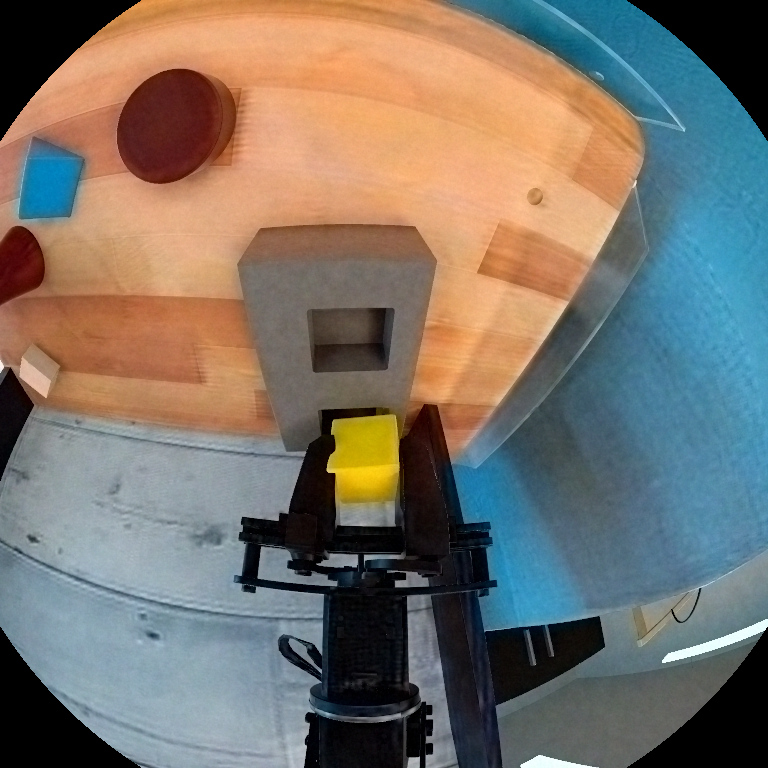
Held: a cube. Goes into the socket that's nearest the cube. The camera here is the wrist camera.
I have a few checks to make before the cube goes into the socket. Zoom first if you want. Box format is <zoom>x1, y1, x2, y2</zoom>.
<zoom>290, 360, 450, 520</zoom>
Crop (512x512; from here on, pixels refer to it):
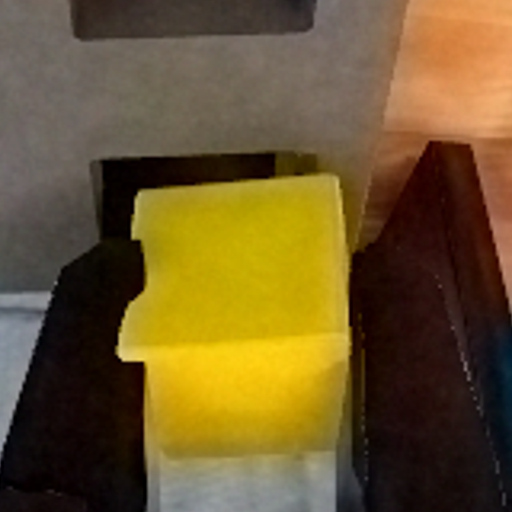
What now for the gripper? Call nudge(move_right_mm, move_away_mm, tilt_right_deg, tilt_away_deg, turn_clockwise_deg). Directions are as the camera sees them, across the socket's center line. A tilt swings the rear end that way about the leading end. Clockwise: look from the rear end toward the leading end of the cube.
nudge(-7.9, -0.7, 6, 7, 10)
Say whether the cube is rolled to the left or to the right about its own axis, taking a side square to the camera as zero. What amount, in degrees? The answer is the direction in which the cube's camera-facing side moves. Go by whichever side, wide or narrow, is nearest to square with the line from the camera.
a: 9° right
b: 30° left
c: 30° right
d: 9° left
d
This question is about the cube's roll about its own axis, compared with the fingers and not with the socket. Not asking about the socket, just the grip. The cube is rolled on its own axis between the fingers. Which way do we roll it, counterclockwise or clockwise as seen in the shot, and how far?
Clockwise, 9°
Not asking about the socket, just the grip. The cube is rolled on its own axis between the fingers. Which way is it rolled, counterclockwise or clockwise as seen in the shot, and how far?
Counterclockwise, 9°
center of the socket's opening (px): [194, 215]
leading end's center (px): [249, 244]
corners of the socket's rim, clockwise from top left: [88, 159], [298, 150], [284, 262], [104, 271]
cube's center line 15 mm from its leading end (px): [248, 326]
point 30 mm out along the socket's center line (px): [208, 397]
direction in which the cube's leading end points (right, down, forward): [-0.02, -0.64, 0.77]
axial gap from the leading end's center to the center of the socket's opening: 5.5 mm
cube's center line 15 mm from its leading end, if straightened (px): [259, 333]
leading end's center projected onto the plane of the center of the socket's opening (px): [246, 214]
